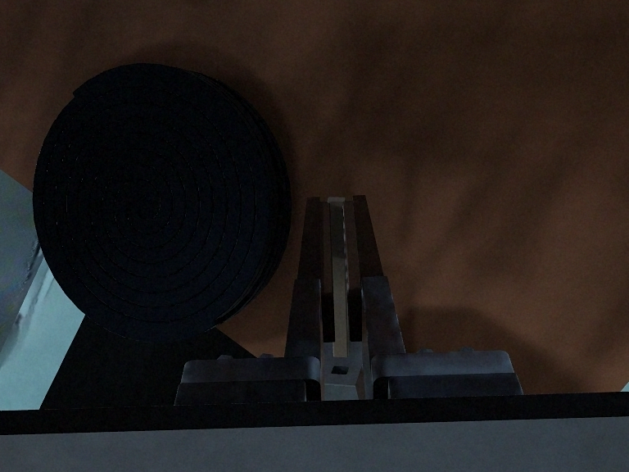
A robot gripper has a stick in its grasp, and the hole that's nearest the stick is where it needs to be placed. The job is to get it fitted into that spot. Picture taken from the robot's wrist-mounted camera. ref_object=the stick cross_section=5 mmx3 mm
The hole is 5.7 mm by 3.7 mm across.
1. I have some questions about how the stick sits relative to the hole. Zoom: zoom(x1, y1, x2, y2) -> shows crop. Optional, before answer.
zoom(260, 260, 400, 400)
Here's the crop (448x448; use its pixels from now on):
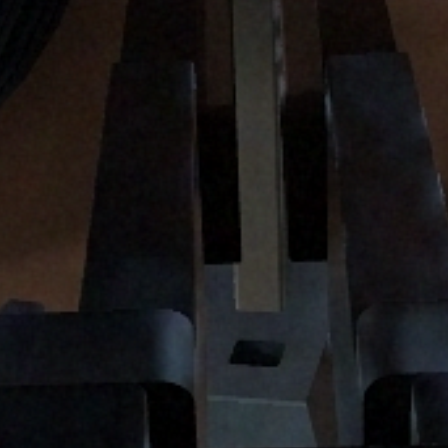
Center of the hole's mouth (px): (257, 353)
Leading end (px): (260, 302)
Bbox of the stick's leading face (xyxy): [235, 292, 286, 312]
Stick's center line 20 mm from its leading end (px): (255, 140)
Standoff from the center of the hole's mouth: 9.0 mm
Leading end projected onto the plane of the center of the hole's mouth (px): (276, 364)
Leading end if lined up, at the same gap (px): (241, 291)
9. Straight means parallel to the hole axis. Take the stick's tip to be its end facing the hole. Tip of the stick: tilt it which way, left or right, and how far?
10° to the right
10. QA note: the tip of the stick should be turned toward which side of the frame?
Right
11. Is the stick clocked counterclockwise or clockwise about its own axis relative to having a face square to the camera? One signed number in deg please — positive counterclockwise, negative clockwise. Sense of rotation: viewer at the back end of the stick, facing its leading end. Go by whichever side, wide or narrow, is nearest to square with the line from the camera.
-7
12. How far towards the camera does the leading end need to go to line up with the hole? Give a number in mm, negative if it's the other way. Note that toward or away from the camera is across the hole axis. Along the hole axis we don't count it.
-2.4
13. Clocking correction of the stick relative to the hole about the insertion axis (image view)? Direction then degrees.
CW 10 deg
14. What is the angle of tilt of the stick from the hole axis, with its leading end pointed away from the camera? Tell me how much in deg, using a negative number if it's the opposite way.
-4
